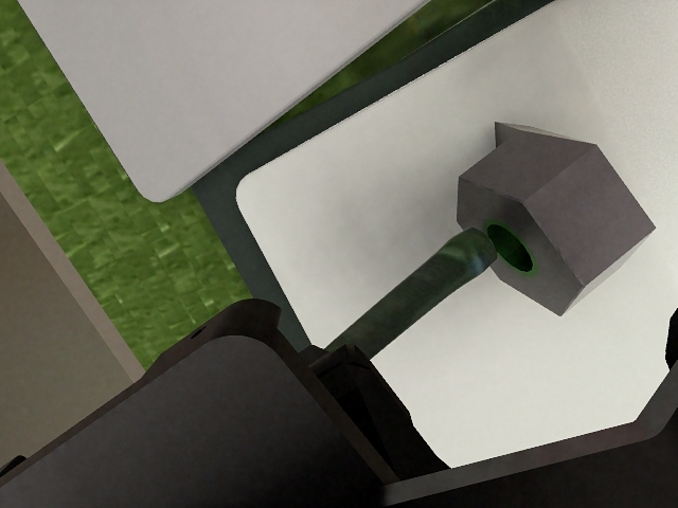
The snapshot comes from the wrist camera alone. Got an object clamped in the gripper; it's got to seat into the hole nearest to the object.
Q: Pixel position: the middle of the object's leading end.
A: [485, 240]
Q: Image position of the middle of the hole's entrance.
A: [509, 248]
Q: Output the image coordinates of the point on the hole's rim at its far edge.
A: [499, 254]
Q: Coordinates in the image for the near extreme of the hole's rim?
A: [519, 240]
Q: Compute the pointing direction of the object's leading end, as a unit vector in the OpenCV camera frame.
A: [0.79, -0.61, 0.09]
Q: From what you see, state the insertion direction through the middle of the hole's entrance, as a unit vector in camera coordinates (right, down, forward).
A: [0.79, -0.60, 0.09]
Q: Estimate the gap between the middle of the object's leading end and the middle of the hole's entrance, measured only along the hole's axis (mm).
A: 4
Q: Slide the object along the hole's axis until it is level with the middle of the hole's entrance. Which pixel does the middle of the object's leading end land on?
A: [493, 234]
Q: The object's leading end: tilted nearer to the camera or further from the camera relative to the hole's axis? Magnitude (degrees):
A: 0°
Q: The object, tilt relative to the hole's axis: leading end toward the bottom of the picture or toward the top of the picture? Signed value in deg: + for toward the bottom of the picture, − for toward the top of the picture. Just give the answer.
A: -1
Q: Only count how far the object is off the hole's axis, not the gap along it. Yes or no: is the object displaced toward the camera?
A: No
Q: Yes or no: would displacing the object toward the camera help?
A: Yes
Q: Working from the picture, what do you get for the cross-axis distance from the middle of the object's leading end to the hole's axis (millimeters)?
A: 8
